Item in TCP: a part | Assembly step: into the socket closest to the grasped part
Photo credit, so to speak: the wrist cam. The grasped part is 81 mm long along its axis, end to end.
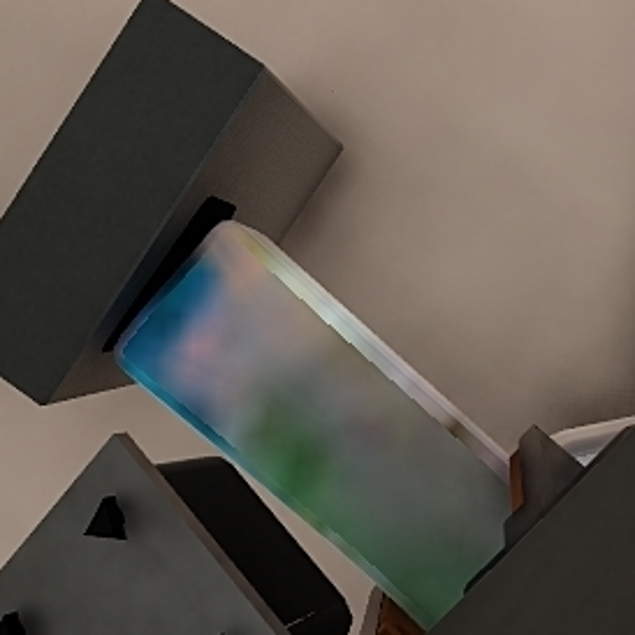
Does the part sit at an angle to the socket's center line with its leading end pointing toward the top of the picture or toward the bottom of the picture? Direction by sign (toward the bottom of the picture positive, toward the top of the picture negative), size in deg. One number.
-6

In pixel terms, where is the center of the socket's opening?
(173, 275)

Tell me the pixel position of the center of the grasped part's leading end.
(180, 282)

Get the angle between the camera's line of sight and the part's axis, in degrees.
77°

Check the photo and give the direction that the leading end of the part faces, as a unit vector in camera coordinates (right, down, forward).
[-0.76, -0.65, 0.08]

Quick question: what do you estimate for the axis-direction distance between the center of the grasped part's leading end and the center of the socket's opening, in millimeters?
2 mm

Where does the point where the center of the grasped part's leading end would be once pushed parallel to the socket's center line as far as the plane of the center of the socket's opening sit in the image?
(169, 275)

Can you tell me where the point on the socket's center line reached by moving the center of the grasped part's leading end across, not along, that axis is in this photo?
(183, 282)
